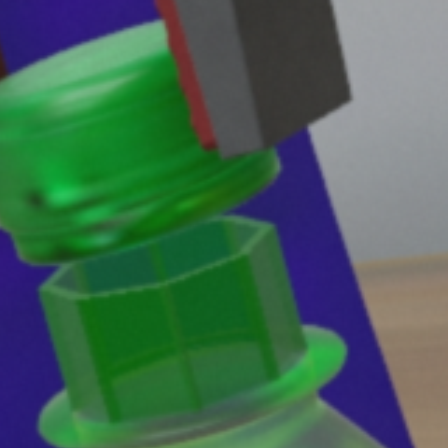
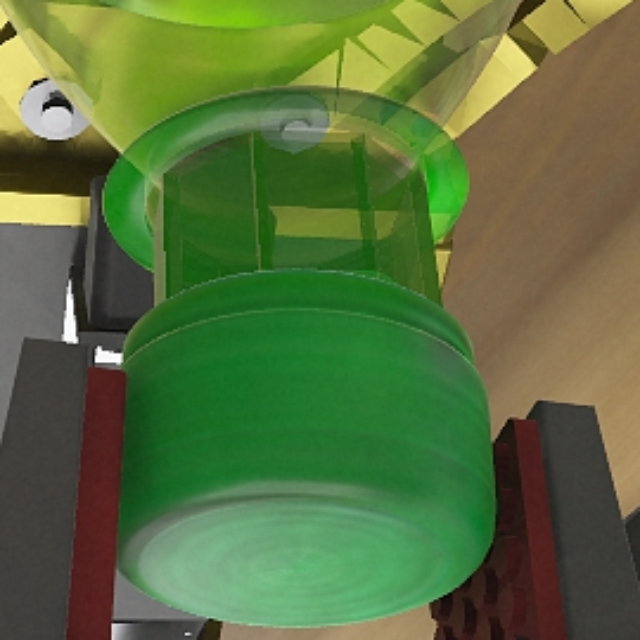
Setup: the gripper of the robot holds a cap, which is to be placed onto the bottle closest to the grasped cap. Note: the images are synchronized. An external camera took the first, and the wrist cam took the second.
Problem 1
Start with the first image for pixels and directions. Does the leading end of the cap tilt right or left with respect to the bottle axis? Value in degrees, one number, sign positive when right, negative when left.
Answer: 4
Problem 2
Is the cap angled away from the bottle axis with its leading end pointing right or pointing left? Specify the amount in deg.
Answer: right, 4 degrees
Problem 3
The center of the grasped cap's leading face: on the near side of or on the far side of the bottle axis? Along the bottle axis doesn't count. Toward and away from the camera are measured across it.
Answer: far side
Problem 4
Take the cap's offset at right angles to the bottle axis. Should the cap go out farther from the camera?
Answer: No
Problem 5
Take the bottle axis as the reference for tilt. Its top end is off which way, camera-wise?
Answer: Away from the camera.
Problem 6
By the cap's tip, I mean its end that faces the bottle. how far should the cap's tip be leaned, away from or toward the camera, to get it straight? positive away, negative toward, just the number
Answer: +2°
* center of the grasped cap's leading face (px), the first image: [150, 214]
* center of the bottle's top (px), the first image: [156, 256]
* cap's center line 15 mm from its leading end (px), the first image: [102, 76]
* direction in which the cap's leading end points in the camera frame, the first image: [0.33, 0.92, 0.18]
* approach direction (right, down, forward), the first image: [0.27, 0.94, 0.22]
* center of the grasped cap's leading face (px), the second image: [298, 360]
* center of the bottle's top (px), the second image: [298, 341]
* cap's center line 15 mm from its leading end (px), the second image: [296, 539]
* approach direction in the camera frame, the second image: [-0.09, -0.79, 0.61]
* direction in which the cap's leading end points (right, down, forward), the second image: [-0.01, -0.78, 0.63]
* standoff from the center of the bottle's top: 4 mm
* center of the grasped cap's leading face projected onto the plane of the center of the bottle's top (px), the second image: [295, 321]
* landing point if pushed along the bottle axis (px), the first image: [159, 246]
